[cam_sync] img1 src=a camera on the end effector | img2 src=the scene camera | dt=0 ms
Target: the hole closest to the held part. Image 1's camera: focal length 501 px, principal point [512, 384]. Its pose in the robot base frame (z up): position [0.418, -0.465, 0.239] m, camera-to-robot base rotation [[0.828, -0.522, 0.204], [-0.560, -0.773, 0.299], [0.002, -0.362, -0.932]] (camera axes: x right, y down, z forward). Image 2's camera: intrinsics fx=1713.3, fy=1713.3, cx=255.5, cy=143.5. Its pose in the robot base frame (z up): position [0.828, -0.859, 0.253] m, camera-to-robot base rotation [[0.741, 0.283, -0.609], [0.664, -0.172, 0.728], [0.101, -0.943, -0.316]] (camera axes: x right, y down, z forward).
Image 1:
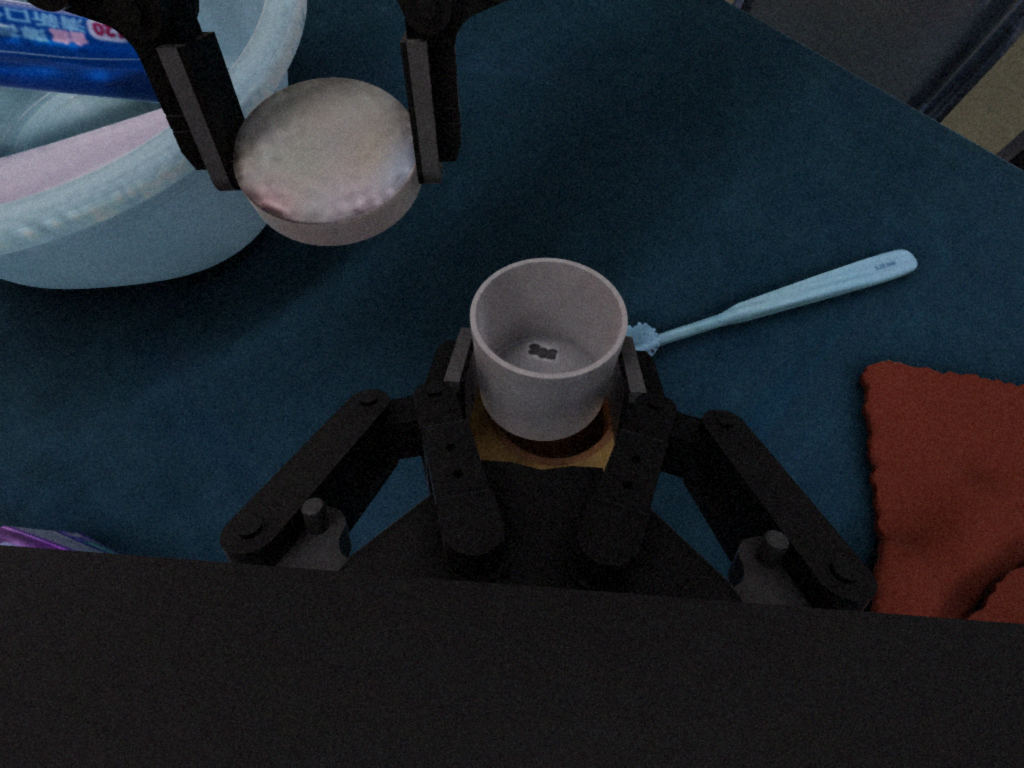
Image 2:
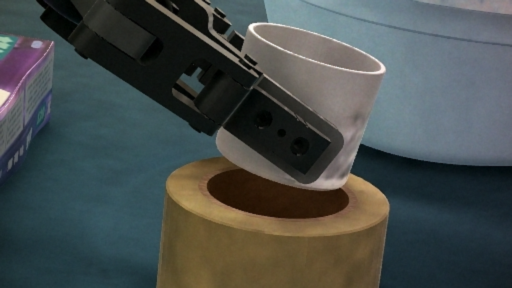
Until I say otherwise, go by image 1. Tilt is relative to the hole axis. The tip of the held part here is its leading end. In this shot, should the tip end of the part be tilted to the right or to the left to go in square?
It should be tilted to the left.

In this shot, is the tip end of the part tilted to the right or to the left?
It's tilted to the right.

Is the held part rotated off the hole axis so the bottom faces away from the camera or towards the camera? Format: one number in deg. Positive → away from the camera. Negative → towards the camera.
-11
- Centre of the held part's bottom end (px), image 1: [541, 387]
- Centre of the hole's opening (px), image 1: [553, 397]
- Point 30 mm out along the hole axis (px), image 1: [560, 368]
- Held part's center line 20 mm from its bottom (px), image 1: [544, 358]
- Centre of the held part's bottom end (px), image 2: [279, 165]
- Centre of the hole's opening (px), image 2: [277, 192]
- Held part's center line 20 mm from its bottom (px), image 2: [296, 113]
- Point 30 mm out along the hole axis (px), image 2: [287, 111]
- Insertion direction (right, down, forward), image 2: [-0.10, 0.94, 0.32]
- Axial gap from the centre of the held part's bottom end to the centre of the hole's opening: 8.1 mm
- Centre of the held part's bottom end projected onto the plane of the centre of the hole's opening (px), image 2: [276, 187]
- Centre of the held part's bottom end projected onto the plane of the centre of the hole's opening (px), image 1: [540, 394]

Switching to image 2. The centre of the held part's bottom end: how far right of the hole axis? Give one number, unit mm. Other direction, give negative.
-0.6

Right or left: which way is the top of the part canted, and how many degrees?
Right, 11 degrees

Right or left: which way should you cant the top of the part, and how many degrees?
Left, 11 degrees
